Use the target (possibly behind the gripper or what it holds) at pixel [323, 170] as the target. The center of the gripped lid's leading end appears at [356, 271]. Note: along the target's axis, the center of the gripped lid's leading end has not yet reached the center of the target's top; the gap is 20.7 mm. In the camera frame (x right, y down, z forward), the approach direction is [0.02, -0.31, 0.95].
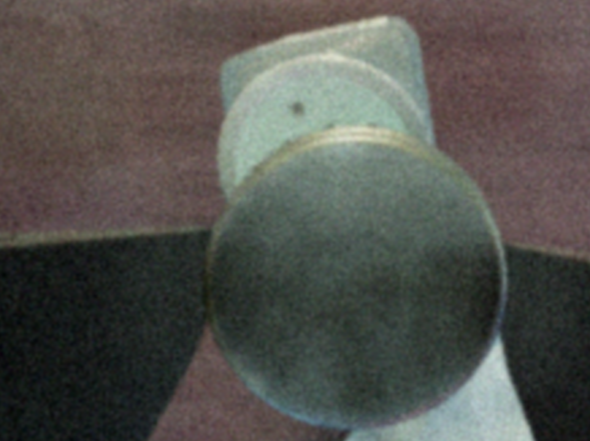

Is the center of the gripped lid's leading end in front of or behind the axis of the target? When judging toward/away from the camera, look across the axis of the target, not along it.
Behind
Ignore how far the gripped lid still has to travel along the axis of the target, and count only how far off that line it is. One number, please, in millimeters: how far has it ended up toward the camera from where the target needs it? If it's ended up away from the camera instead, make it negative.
-9 mm
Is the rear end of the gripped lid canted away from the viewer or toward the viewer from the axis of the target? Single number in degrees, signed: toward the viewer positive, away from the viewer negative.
9
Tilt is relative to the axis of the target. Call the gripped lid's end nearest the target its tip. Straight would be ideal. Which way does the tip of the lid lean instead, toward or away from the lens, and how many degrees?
Away from the lens, 9°
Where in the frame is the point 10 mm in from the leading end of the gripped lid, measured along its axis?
[355, 287]
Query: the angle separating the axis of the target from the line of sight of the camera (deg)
14 deg
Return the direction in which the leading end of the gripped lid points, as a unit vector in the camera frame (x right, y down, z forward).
[0.00, -0.17, 0.99]
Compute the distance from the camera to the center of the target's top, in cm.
12.2 cm
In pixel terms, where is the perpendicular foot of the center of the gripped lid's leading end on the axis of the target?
[312, 203]
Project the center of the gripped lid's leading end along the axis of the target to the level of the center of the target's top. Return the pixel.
[361, 229]
